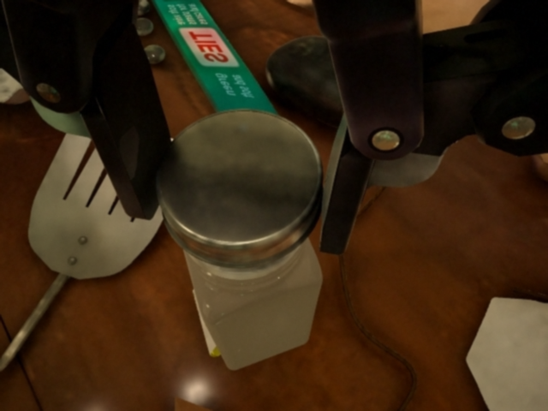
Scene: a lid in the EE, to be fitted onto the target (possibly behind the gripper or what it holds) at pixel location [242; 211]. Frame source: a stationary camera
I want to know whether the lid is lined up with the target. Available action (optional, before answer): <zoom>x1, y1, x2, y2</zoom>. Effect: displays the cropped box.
<zoom>130, 80, 390, 340</zoom>
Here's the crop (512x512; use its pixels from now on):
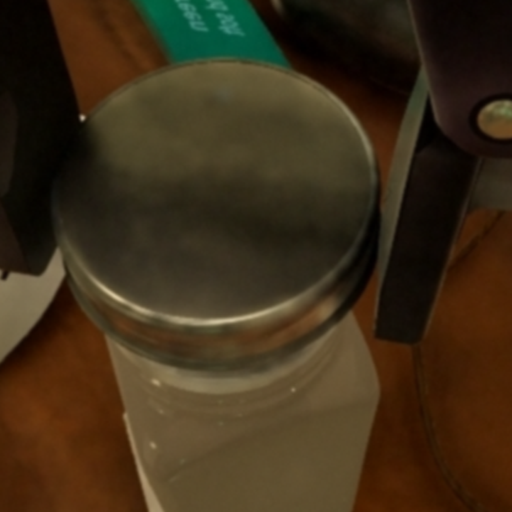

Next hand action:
Tilt the lid's back end 2° further from the camera, pivoting on its leading end. Then guide it straight on.
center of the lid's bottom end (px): (222, 224)
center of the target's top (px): (222, 260)
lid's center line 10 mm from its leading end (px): (215, 183)
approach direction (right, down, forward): [0.00, 0.54, 0.84]
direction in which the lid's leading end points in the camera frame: [0.02, 0.50, 0.86]
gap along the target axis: 10 mm
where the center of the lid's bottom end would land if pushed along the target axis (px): (226, 262)
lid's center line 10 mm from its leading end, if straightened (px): (217, 181)
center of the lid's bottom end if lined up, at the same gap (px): (218, 221)
